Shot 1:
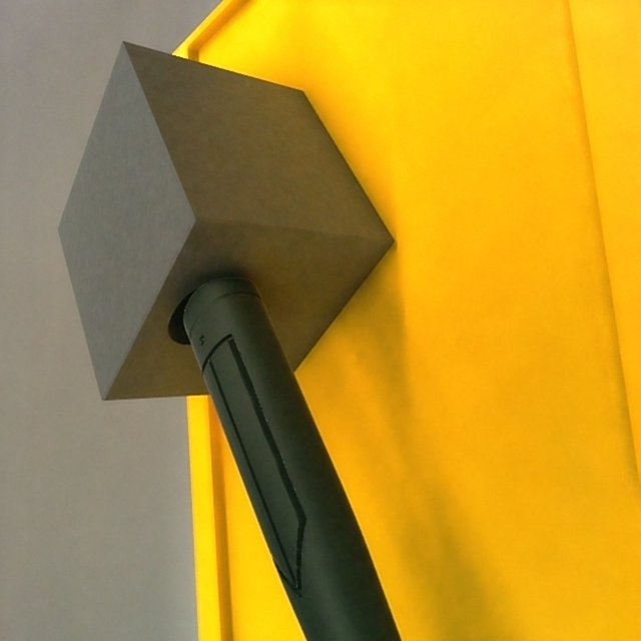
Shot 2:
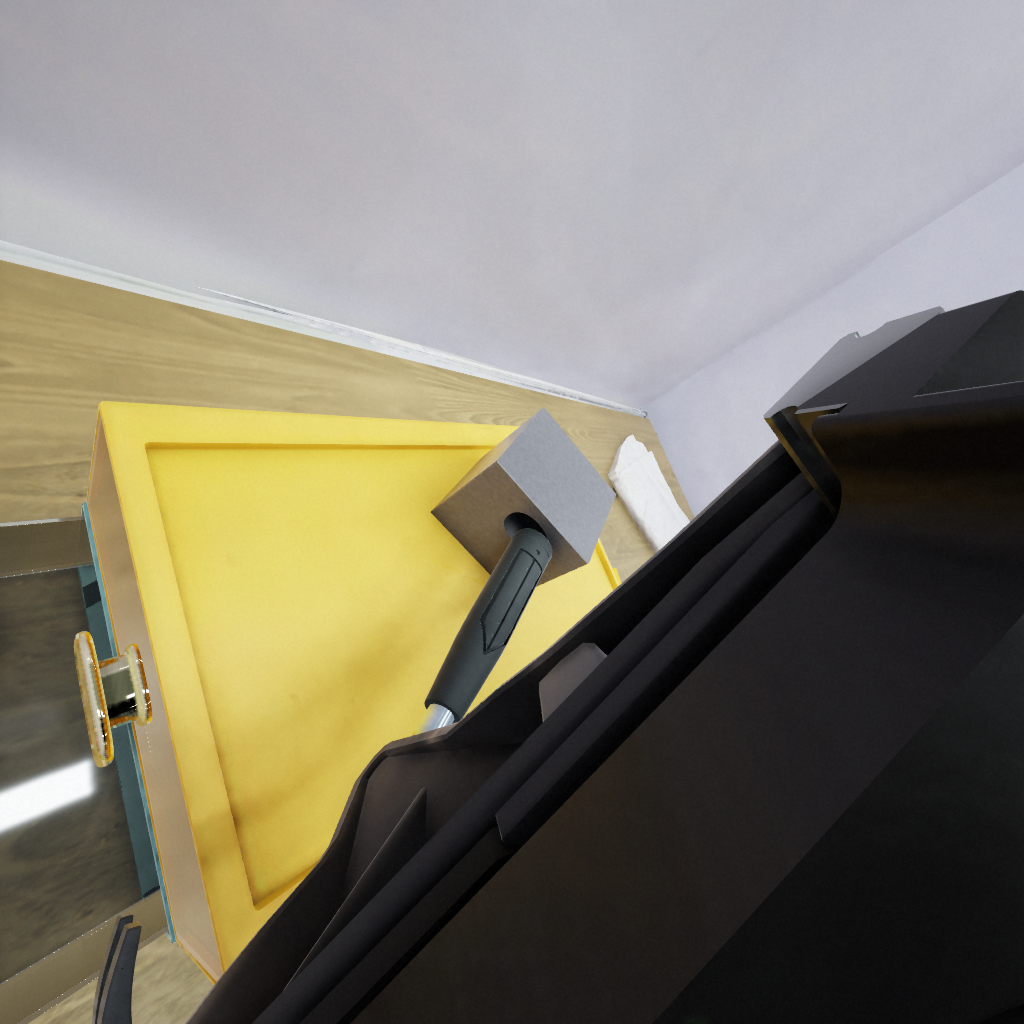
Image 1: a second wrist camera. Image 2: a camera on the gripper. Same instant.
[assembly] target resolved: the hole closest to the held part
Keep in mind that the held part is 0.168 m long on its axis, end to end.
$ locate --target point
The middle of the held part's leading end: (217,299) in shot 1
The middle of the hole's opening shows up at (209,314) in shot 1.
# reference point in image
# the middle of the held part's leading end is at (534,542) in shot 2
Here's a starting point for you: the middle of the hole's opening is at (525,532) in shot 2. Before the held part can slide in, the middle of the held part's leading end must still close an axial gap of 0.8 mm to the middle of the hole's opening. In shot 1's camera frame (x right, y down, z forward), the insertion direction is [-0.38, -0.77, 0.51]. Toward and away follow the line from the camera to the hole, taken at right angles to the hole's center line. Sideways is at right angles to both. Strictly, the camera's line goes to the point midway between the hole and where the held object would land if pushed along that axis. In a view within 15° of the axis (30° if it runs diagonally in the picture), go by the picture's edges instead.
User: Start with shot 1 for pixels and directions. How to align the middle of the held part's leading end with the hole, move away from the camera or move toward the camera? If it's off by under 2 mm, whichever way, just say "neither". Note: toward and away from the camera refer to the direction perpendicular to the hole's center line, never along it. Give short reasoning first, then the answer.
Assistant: Shot 1: leading end at (217,299), hole at (209,314)
Shot 2: leading end at (534,542), hole at (525,532)
Let g be the gap along the axis, d the offset away from shot 1's camera, and s the offset to the right in shot 1
s ≈ 2.8 mm
In shot 1 it looks -2.3 mm out along the axis: 0.82 g + 0.57 d - 0.01 s = -2.3
In shot 2 it looks 5.7 mm across the axis (right is positive): -0.97 d + 0.25 s = 5.7
Solving: g = 0.8 mm, d = -5.2 mm
So: Away
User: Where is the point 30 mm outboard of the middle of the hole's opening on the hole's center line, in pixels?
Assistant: (255,433)
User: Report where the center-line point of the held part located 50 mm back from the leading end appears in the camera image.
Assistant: (304,518)
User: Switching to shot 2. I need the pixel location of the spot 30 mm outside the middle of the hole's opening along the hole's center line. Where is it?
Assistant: (497,578)
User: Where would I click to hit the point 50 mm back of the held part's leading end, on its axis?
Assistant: (486,629)
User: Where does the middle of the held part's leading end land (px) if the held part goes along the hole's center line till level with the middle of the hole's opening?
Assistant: (535,541)
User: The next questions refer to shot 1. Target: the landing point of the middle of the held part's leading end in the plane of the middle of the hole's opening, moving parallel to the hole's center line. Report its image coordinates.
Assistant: (216,296)
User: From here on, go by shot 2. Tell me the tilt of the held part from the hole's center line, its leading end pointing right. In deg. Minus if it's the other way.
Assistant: 0
